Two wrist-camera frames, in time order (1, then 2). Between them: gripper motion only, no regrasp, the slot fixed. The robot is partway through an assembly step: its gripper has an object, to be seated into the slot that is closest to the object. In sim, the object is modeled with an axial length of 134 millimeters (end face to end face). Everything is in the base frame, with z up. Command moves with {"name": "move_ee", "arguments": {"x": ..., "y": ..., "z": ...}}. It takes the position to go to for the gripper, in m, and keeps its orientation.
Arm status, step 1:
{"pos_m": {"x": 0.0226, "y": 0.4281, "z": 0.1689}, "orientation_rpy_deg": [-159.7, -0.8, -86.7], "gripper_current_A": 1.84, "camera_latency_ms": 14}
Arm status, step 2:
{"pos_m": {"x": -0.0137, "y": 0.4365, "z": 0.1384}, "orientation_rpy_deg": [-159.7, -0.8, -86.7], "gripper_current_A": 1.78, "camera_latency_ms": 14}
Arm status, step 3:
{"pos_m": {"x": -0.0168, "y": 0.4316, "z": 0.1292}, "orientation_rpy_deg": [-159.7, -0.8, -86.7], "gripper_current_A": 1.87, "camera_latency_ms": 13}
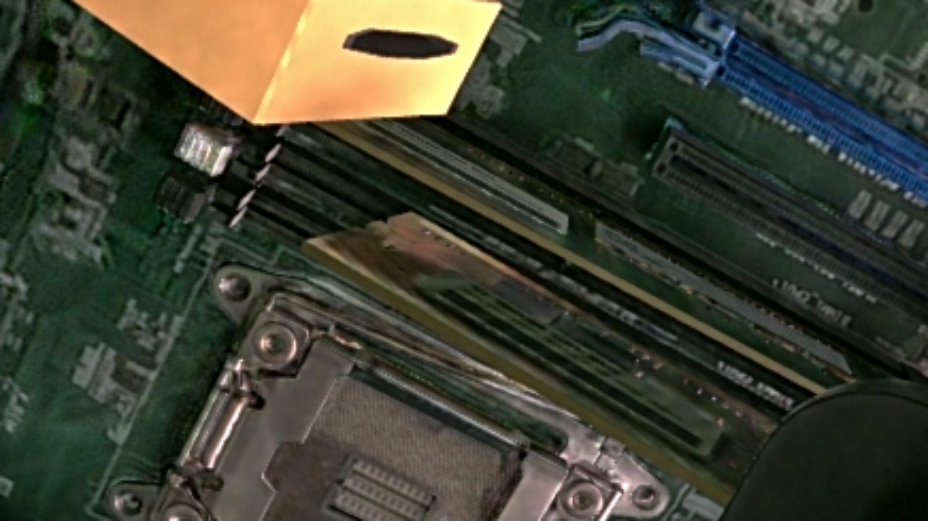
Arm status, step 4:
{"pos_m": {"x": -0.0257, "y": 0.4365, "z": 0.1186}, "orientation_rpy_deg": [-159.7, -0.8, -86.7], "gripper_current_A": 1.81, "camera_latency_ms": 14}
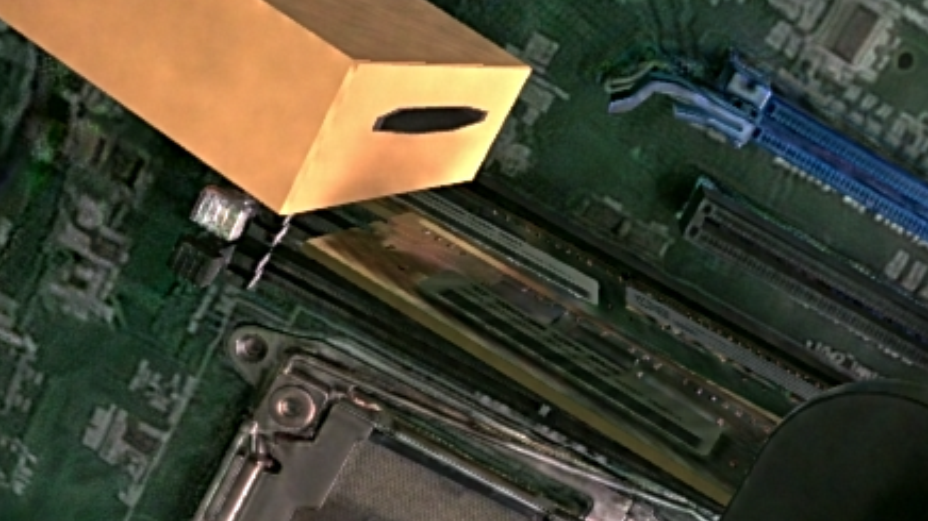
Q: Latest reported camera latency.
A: 14 ms
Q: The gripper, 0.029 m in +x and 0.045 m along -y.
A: {"name": "move_ee", "arguments": {"x": 0.0033, "y": 0.3915, "z": 0.1186}}
